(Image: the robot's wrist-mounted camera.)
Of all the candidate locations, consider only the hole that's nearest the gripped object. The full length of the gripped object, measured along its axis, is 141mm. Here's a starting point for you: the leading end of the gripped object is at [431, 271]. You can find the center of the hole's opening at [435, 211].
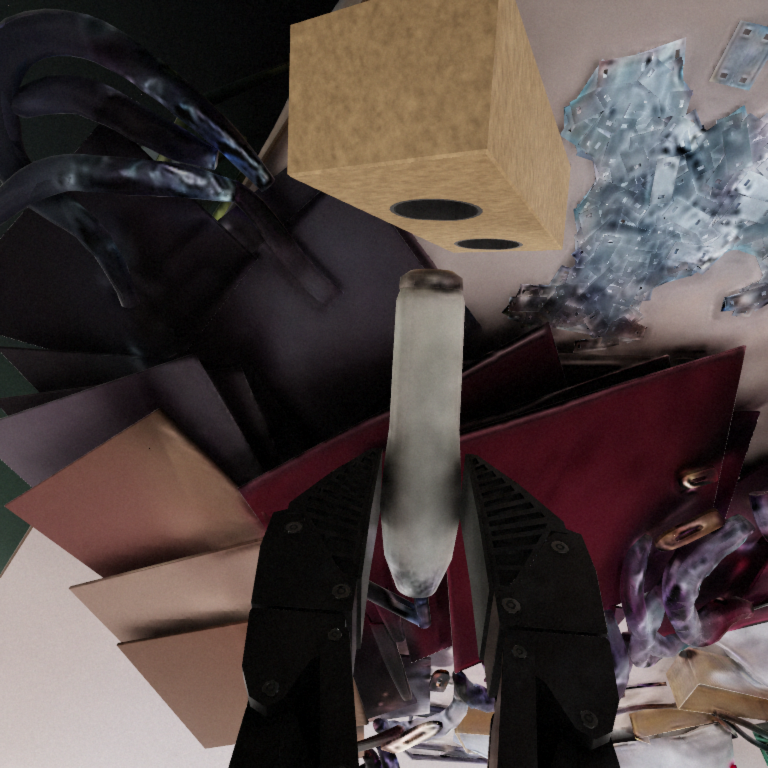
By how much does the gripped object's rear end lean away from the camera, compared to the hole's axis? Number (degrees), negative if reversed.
-1
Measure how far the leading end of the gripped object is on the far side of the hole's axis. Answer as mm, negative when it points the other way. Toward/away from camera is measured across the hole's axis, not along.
6.6
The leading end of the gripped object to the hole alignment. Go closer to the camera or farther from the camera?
closer
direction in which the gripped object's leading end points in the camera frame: [0.04, -0.99, -0.12]
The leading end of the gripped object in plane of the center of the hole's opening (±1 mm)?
no
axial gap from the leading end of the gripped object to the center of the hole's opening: 19.8 mm
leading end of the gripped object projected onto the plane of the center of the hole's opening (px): [435, 215]
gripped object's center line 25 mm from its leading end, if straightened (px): [427, 340]
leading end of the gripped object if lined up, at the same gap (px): [431, 269]
